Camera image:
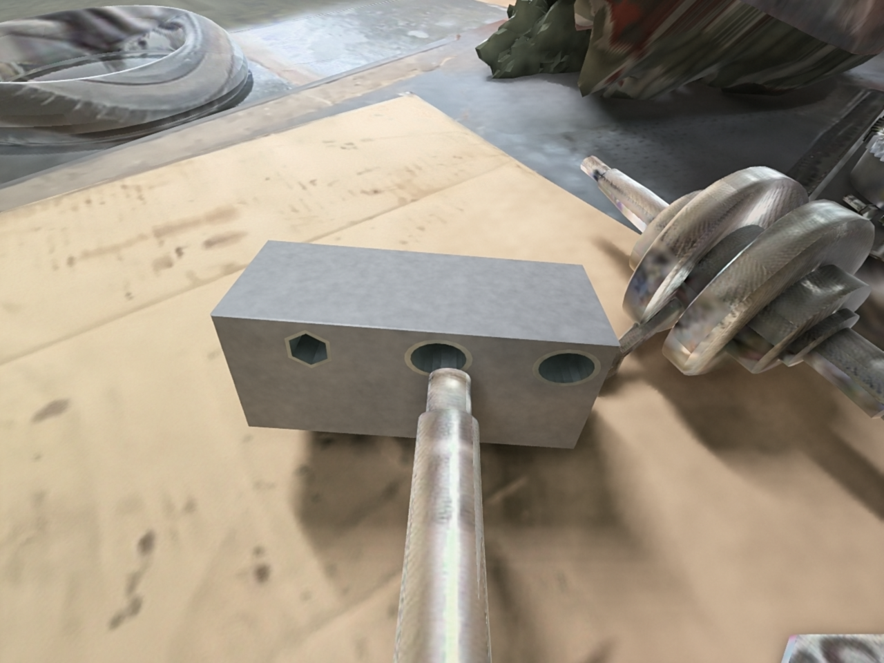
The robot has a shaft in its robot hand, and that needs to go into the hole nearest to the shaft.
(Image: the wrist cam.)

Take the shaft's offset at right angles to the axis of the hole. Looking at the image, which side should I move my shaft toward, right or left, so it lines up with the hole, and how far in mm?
Left, 3.7 mm

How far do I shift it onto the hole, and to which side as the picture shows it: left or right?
3.7 mm to the left

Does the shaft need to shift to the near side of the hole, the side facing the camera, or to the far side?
near

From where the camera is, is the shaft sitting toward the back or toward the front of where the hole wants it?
back

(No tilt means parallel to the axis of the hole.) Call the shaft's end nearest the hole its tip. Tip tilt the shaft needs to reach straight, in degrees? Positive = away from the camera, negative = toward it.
+2.1°

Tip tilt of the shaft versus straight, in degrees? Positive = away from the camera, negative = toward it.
-2.1°

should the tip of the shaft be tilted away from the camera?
yes
